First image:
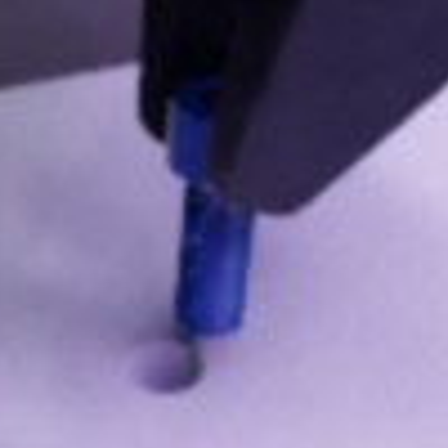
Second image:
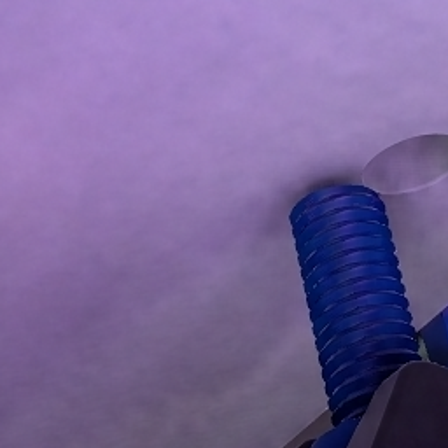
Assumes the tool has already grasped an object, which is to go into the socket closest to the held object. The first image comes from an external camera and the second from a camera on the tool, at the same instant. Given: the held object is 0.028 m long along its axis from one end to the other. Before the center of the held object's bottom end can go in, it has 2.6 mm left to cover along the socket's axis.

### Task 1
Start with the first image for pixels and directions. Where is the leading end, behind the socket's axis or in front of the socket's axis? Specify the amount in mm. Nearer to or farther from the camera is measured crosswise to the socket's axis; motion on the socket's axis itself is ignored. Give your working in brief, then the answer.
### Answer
The first image: leading end at [208, 318], socket at [164, 366]
The second image: leading end at [336, 208], socket at [413, 166]
Let g be the gap along the axis, d the offset away from the first image's camera, and s the offset to the right in the first image
s ≈ 4.9 mm
In the first image it looks 5.7 mm out along the axis: 0.77 g + 0.64 d - 0.01 s = 5.7
In the second image it looks -7.3 mm across the axis (right is positive): -0.93 d - 0.37 s = -7.3
Solving: g = 2.6 mm, d = 5.9 mm
=> behind, 5.9 mm
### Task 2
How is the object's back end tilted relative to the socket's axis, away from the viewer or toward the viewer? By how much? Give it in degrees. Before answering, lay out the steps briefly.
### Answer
Leading end at [208, 318]
10 mm back along its center line: [215, 245]
If it were straight, that would be at [211, 247]
The difference has a component of 2.3 px away from the viewer
At about 4.99 px/mm, that's 2.3 / 4.99 = 0.5 mm
Its back end leans asin(0.5 / 10) = 3° that way, so its leading end points toward the viewer
=> away, 3°
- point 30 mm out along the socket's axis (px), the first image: [167, 136]
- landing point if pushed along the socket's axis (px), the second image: [328, 182]
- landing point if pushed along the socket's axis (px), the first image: [207, 336]
